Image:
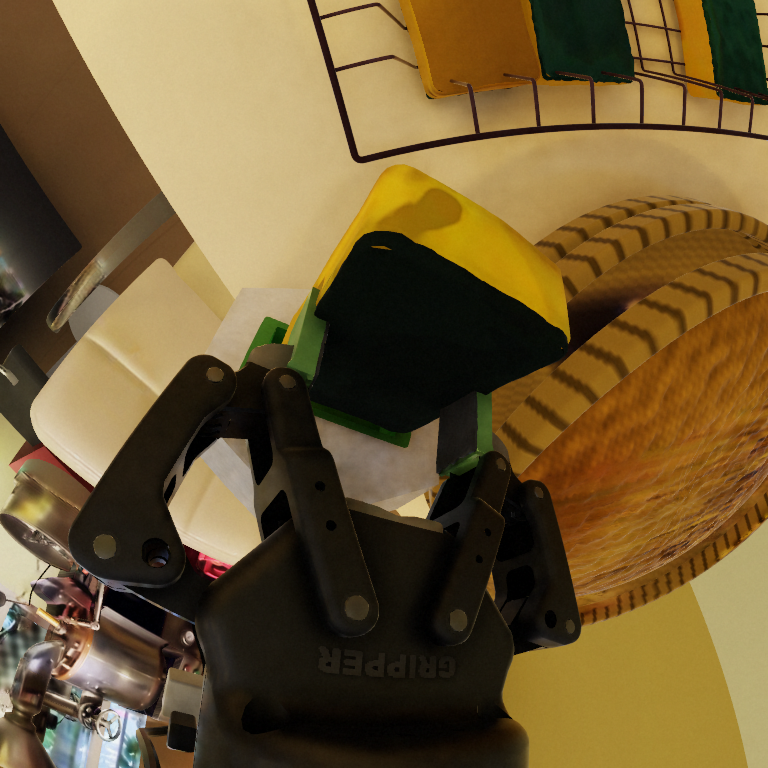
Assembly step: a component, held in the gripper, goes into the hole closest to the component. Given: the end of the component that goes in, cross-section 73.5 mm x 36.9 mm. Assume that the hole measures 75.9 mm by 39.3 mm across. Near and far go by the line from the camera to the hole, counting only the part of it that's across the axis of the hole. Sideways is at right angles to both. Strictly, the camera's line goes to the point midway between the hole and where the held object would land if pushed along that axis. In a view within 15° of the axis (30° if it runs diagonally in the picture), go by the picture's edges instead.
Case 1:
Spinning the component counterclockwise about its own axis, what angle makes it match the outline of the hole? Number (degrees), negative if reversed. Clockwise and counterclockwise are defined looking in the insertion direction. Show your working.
Across its leading end, its midline runs from [284, 353] to [403, 402]
Matched to the hole, that would run from [284, 352] to [403, 404]
So it's rolled about 1° counterclockwise
Answer: -1
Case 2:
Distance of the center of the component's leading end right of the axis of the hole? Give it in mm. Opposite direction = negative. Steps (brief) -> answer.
Leading end at [346, 379], hole at [334, 380]
Gap along the axis ≈ 6.2 mm
Pushed straight in, it lands at [342, 386]
Its miss has a component of 9.5 px right
Scale that way ≈ 1.98 px/mm
Offset = 9.5 / 1.98 = 4.8 mm
Answer: +4.8
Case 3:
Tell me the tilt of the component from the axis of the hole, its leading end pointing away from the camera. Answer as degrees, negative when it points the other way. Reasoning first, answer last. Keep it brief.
Leading end at [346, 379]
50 mm back along its center line: [395, 334]
If it were straight, that would be at [392, 313]
The difference has a component of 14.1 px towards the camera
At about 1.59 px/mm, that's 14.1 / 1.59 = 8.9 mm
Its back end leans asin(8.9 / 50) = 10° that way, so its leading end points away from the camera
Answer: +10
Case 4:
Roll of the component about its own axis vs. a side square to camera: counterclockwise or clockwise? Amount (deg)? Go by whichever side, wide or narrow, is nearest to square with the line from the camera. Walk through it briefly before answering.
Across its leading end, its midline runs from [284, 353] to [403, 402]
Square to the camera, that would run from [301, 330] to [391, 428]
So it's rolled about 28° counterclockwise
Answer: counterclockwise, 28°
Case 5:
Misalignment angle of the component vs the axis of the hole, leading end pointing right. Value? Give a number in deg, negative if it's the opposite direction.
-6
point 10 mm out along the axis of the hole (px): [341, 369]
